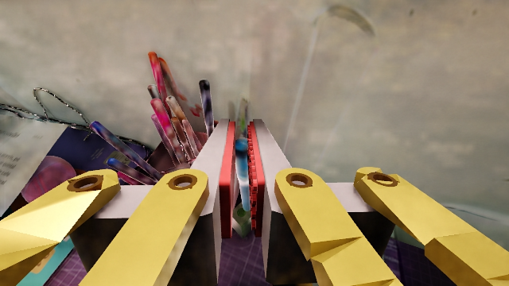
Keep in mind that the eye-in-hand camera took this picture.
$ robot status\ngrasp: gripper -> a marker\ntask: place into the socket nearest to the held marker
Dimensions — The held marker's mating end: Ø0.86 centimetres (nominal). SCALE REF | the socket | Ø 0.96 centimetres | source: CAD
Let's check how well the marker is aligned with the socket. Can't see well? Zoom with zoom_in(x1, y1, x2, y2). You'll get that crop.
zoom_in(190, 160, 290, 260)
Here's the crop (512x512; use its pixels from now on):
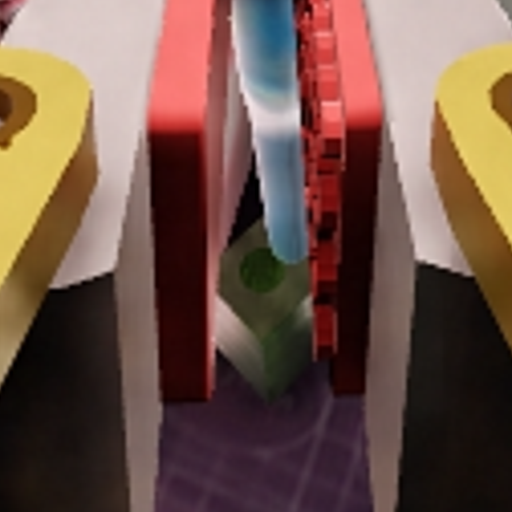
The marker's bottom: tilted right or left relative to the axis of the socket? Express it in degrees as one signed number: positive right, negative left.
0.9
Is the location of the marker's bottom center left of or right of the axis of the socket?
right
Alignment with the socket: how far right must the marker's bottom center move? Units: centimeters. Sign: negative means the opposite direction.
-0.7
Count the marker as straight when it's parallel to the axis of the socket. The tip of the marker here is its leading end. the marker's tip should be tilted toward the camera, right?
yes
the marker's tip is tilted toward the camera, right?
no
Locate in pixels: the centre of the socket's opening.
(262, 270)
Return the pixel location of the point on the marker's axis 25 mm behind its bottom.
(290, 224)
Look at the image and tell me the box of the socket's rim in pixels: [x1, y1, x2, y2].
[239, 248, 284, 293]
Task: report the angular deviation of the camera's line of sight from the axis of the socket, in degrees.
19.6
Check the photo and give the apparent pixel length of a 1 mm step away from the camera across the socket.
4.7
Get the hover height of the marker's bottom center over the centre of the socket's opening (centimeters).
0.5
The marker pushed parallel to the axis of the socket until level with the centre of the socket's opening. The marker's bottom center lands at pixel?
(293, 268)
